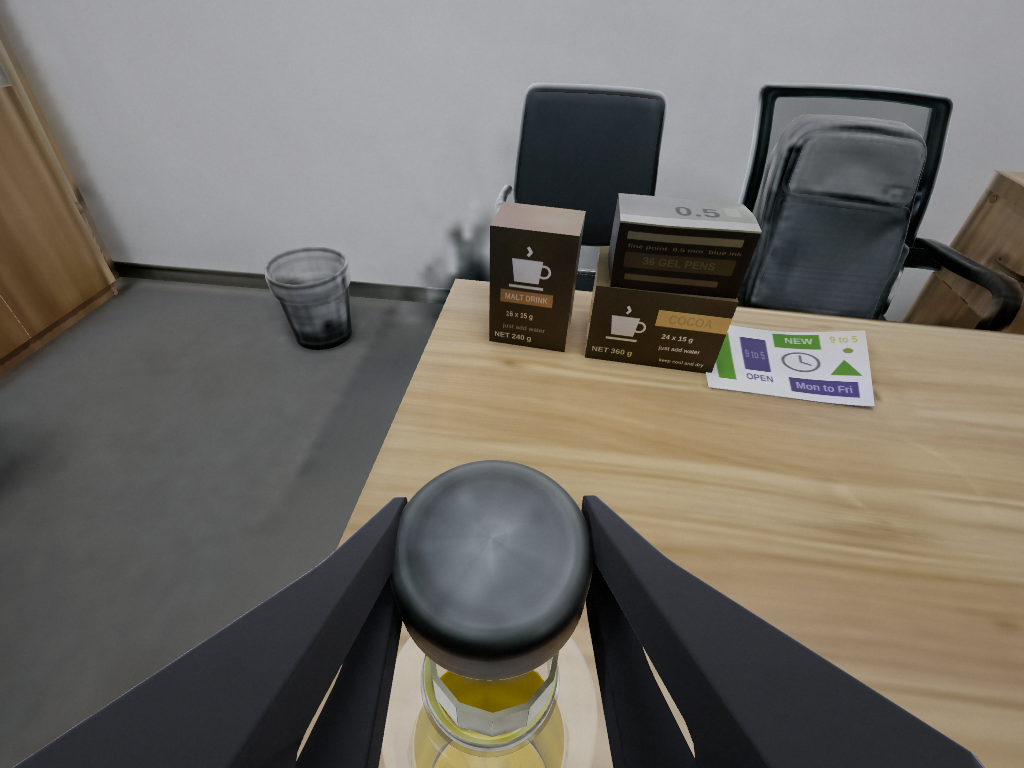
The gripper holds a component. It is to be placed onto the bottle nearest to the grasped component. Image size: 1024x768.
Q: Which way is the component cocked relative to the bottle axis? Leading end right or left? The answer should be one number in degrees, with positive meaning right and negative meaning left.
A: 1

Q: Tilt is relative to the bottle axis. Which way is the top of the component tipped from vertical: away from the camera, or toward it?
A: toward

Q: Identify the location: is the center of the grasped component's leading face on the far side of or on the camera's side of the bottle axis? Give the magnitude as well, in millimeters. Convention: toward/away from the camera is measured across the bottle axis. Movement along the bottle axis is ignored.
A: camera's side, 0.1 mm
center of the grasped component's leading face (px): [492, 575]
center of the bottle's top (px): [494, 642]
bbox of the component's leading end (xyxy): [398, 493, 585, 681]
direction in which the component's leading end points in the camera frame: [-0.02, 0.69, 0.73]
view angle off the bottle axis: 22°
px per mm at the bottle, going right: 3.7
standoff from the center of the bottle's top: 35.6 mm
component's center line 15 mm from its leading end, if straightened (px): [493, 538]
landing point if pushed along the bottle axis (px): [490, 642]
